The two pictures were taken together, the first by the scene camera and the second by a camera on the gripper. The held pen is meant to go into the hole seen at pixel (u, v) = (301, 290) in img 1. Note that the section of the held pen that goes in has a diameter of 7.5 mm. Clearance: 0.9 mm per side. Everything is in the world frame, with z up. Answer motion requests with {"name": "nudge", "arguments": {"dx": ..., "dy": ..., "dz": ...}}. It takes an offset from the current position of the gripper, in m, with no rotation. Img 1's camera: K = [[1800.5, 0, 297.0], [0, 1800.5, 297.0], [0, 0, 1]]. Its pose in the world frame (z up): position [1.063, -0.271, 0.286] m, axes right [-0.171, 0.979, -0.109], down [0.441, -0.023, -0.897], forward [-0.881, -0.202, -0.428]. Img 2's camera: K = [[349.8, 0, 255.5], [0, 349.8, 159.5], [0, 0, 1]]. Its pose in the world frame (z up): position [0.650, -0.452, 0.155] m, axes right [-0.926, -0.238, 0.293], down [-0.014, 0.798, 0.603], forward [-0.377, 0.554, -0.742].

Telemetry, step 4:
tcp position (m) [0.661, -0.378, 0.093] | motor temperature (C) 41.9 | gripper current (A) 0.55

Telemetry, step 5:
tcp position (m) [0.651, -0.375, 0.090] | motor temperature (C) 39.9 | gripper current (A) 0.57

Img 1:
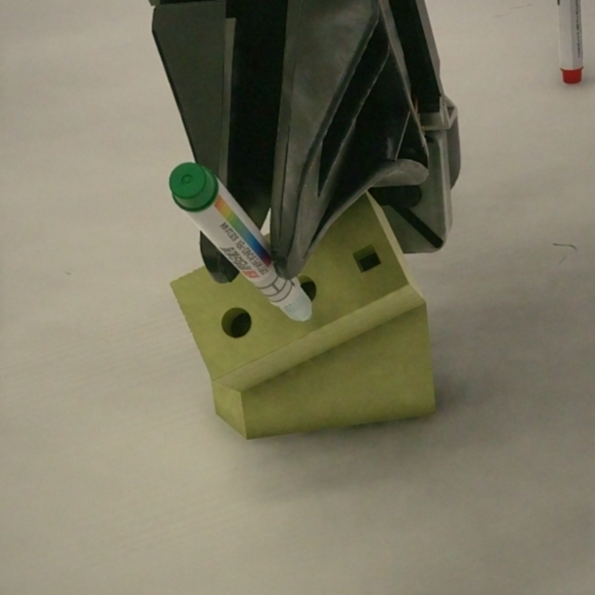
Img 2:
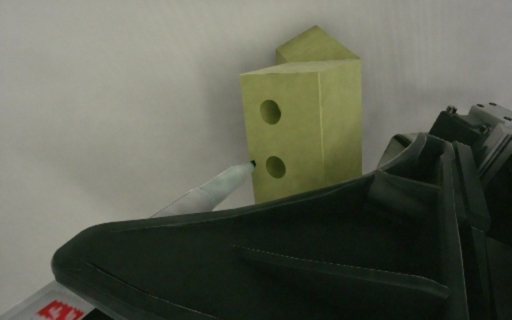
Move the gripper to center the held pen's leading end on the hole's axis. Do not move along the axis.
{"name": "nudge", "arguments": {"dx": -0.005, "dy": -0.002, "dz": 0.007}}

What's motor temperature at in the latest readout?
39.9 C

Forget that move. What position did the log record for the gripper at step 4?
[0.661, -0.378, 0.093]

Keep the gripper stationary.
{"name": "nudge", "arguments": {"dx": 0.000, "dy": 0.000, "dz": 0.000}}
